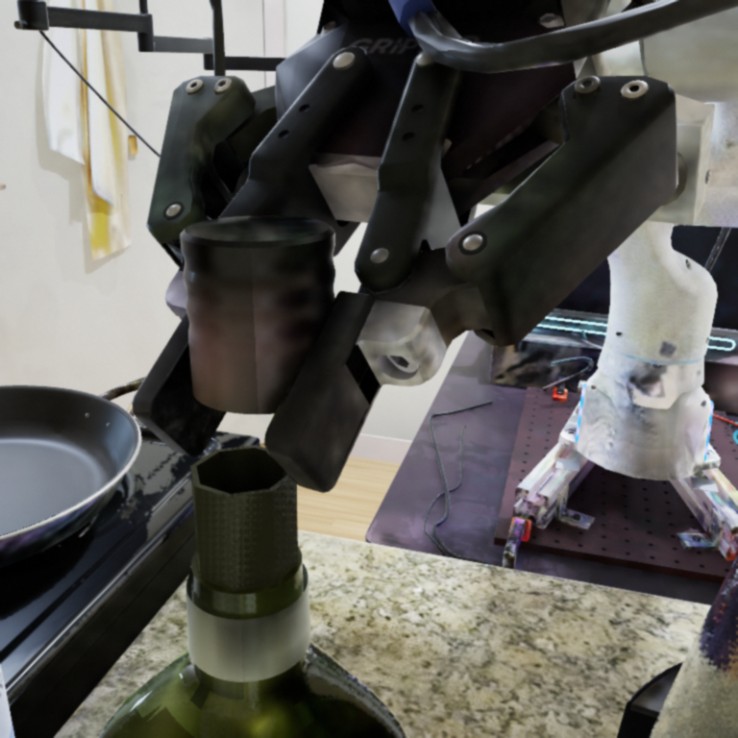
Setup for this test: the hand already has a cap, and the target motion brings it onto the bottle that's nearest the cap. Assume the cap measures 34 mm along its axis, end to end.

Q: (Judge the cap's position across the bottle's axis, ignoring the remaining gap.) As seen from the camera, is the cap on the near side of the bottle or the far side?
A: near
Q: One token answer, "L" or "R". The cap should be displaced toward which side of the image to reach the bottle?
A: L
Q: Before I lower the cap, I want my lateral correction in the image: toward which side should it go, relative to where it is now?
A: The left.
